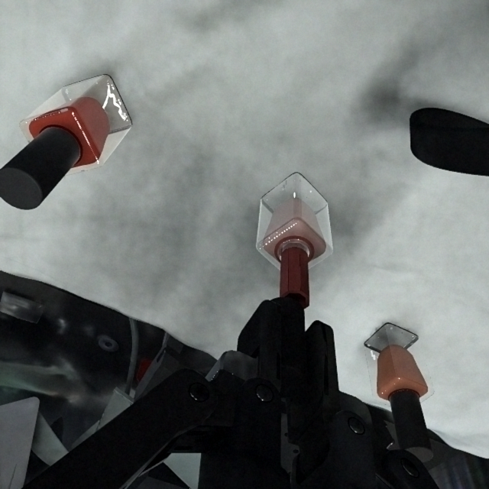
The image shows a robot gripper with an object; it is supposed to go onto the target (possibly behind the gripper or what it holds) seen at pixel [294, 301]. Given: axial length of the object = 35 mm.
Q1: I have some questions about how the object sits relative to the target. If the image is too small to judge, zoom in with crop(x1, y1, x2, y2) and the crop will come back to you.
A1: crop(210, 260, 360, 410)
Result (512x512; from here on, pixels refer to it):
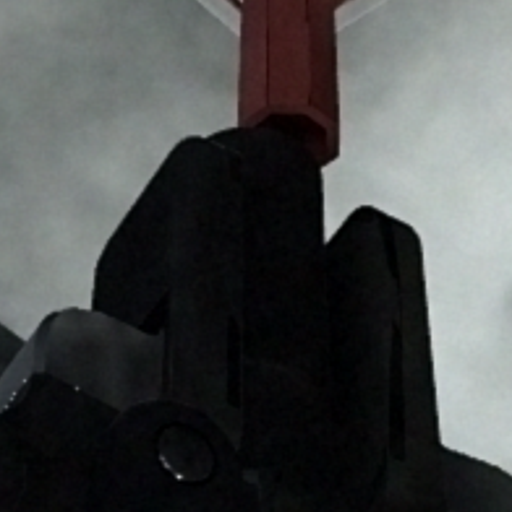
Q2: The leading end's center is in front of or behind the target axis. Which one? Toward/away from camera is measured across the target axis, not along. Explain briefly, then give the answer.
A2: Leading end at (250, 179), target at (288, 141)
Gap along the axis ≈ 3.4 mm
Pushed straight on, it lands at (251, 158)
Its miss has a component of 18.4 px away from the viewer
Scale that way ≈ 5.99 px/mm
Offset = 18.4 / 5.99 = 3.1 mm
Answer: Behind
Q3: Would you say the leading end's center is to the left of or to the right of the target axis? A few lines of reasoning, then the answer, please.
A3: Leading end at (250, 179), target at (288, 141)
Gap along the axis ≈ 3.4 mm
Pushed straight on, it lands at (251, 158)
Its miss has a component of 37.5 px to the left
Scale that way ≈ 8.5 px/mm
Offset = 37.5 / 8.5 = 4.4 mm
Answer: Left
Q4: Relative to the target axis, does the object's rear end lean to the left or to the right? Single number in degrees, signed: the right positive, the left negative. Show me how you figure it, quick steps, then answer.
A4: Leading end at (250, 179)
30 mm back along its center line: (246, 381)
If it were straight, that would be at (245, 394)
The difference has a component of 0.5 px to the right
At about 9.95 px/mm, that's 0.5 / 9.95 = 0.1 mm
Its rear end leans asin(0.1 / 30) = 0° that way
Answer: 0
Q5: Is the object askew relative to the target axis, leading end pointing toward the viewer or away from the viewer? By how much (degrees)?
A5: Away, 4 deg
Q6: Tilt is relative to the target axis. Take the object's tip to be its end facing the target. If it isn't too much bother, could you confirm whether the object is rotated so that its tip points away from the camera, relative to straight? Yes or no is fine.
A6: Yes
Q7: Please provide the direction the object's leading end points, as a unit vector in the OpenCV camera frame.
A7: [0.09, -0.55, 0.83]
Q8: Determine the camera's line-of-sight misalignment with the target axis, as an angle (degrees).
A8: 45 deg
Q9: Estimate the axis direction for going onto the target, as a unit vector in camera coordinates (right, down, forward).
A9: [0.09, -0.61, 0.79]
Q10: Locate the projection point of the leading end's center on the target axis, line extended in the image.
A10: (288, 162)
